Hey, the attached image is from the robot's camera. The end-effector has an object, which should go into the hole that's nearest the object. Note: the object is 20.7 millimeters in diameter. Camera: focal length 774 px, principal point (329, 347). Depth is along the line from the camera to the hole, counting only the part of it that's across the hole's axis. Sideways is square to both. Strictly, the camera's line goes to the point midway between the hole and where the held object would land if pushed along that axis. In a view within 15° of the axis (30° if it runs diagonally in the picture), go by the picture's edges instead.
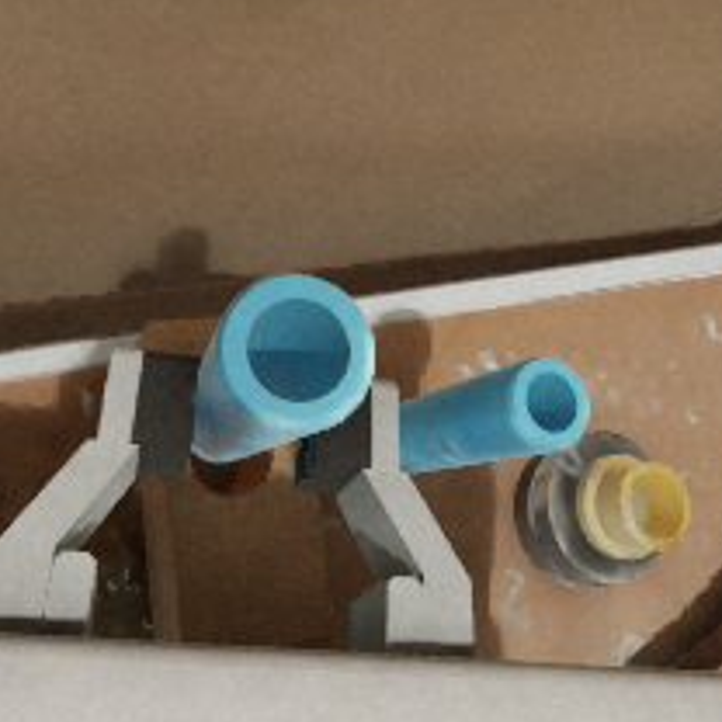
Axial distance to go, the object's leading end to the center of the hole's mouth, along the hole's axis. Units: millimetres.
Can't tell exactly at this size: roughly 0 to 13 mm. A closer look would settle it.
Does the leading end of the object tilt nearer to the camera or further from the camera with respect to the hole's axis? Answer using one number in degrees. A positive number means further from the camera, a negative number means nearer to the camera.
8.2
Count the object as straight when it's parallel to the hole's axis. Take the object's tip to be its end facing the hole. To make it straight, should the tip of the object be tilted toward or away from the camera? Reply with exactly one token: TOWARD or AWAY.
TOWARD
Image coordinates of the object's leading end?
(221, 420)
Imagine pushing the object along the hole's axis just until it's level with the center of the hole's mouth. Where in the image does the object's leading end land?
(217, 422)
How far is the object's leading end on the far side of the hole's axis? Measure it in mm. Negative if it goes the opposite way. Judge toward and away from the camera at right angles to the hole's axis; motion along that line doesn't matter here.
0.0
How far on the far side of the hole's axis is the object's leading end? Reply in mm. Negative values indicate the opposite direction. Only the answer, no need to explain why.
0.0
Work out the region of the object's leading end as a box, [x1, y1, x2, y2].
[178, 378, 263, 462]
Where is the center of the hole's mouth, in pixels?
(232, 453)
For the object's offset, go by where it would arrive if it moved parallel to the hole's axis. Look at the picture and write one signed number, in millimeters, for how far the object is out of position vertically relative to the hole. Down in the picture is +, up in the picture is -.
-8.6 mm
